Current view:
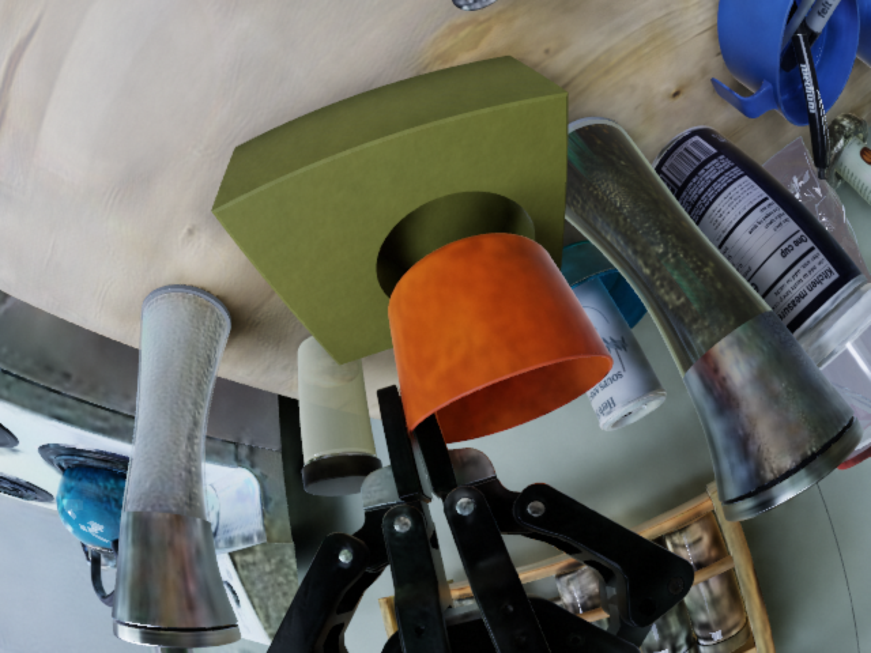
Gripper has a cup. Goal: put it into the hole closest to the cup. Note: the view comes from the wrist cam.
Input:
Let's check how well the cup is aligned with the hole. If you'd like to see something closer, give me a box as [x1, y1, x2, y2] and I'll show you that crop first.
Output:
[230, 90, 620, 480]
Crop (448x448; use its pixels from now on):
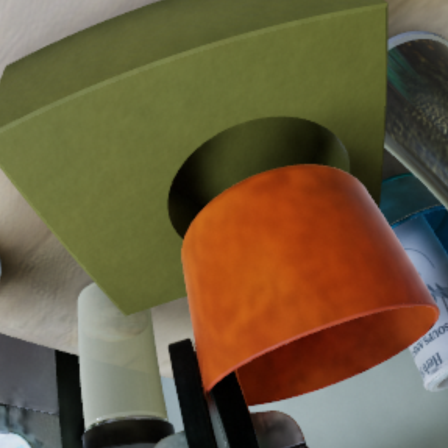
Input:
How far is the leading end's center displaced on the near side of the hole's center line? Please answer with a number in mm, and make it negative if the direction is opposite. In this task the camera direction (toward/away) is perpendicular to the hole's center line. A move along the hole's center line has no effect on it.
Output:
3.6
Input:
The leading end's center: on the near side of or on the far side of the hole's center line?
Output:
Near side
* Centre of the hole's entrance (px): [262, 196]
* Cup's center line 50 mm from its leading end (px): [326, 362]
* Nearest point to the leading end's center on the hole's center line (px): [277, 231]
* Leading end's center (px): [274, 225]
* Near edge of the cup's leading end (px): [251, 171]
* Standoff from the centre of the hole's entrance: 18.0 mm
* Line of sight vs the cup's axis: 58 deg
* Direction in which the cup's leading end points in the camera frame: [-0.27, -0.84, 0.47]
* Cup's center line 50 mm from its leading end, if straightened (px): [325, 357]
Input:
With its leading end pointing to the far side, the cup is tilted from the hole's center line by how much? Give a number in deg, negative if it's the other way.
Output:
-6
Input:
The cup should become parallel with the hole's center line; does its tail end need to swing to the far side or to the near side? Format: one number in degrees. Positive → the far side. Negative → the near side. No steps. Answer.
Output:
-6
